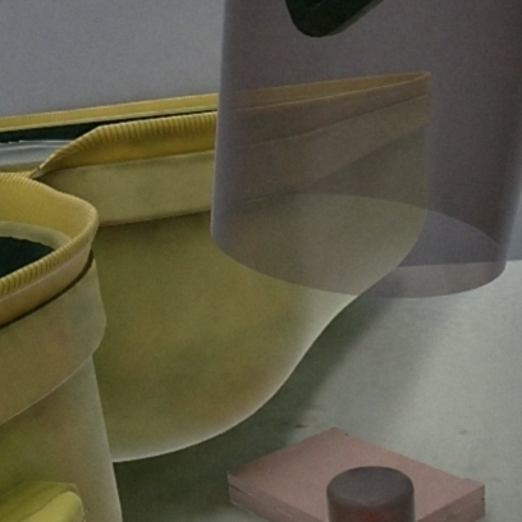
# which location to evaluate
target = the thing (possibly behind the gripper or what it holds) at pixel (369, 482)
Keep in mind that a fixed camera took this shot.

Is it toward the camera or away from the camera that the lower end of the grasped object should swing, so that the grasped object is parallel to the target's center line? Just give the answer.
toward
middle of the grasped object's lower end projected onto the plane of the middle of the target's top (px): [372, 468]
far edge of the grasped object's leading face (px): [357, 196]
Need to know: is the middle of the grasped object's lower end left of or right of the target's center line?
right
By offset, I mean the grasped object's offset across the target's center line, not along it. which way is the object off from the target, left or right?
right
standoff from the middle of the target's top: 43.3 mm
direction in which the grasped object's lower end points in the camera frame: [-0.07, 0.88, 0.47]
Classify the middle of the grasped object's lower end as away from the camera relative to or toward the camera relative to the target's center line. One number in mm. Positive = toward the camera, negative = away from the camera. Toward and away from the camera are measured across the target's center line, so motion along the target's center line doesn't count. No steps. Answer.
-5.5
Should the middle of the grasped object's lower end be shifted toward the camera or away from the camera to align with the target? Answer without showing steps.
toward
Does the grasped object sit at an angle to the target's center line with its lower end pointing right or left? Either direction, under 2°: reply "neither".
left
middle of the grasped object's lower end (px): [357, 239]
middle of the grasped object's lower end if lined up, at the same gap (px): [353, 246]
